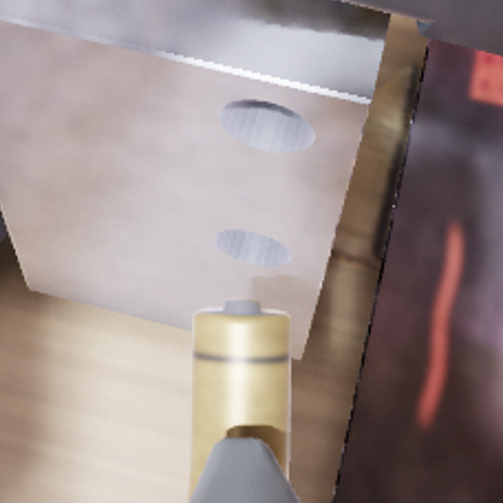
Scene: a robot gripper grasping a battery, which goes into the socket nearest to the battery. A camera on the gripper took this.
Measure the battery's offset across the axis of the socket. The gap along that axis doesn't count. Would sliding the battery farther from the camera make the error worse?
Yes
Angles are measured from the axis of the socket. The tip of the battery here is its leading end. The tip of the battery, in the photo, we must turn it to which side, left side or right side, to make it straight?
right
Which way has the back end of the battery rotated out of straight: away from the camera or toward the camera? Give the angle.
Away from the camera, 24.9°
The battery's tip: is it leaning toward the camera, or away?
toward
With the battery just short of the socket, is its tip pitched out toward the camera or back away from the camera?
Out toward the camera
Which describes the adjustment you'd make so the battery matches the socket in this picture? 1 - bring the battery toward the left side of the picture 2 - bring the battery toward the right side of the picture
1
